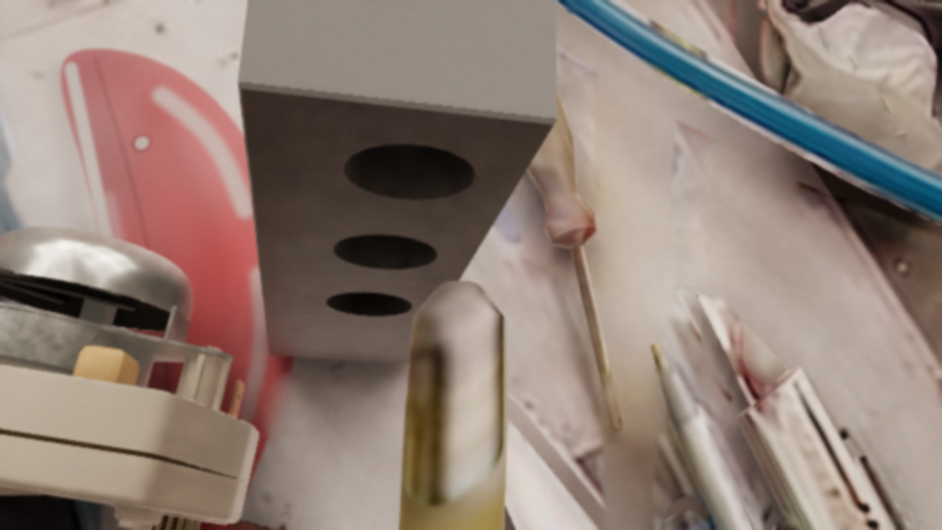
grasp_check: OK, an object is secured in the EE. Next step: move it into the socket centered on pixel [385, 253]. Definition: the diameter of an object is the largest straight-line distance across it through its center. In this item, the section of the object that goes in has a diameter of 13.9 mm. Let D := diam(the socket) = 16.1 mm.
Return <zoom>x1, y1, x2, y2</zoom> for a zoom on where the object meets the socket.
<zoom>260, 70, 720, 530</zoom>
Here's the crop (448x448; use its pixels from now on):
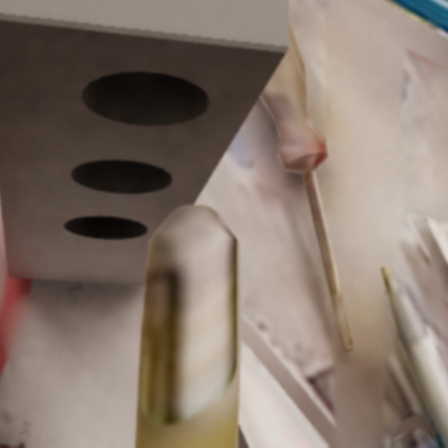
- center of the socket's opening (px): (121, 177)
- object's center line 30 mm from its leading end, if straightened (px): (190, 414)
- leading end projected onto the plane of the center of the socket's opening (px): (196, 168)
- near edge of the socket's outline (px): (120, 159)
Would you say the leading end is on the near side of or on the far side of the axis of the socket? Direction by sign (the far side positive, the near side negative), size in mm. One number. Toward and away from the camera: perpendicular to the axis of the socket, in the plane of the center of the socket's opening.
-5.8
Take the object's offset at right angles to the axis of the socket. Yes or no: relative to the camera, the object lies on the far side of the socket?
No
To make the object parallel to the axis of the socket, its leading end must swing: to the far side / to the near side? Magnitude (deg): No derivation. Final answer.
far side, 1°
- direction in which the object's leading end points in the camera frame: [0.03, -0.95, 0.30]
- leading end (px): (195, 210)
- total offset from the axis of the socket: 13.0 mm
